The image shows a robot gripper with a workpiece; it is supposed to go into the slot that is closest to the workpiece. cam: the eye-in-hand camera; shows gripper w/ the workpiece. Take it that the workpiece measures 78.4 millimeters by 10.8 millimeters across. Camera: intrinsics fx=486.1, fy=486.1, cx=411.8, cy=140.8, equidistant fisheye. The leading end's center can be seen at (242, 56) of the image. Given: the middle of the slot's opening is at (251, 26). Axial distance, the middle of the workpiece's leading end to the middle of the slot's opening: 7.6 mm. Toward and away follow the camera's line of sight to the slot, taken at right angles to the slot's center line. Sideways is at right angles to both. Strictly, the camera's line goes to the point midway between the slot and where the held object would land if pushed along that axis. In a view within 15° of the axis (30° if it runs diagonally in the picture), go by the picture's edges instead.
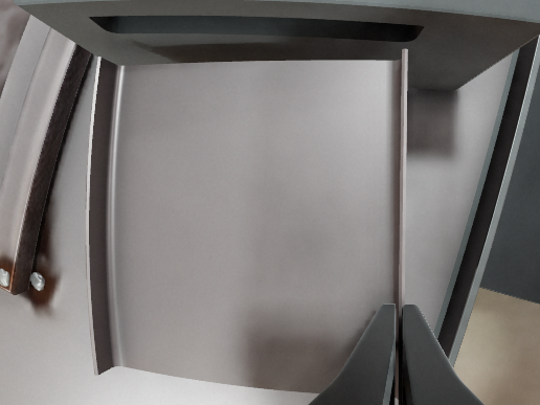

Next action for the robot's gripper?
Roll the workpiece 10 deg clockwise, as seen from its tail end. Shift the workpiece 1.6 mm to the right. Then push it straight in.
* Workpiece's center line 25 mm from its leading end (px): (235, 162)
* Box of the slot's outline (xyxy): [87, 16, 425, 43]
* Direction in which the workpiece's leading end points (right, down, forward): [0.01, -0.99, 0.11]
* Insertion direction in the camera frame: [0.02, -1.00, 0.09]
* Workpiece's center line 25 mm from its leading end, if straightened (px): (235, 162)
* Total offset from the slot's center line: 1.6 mm
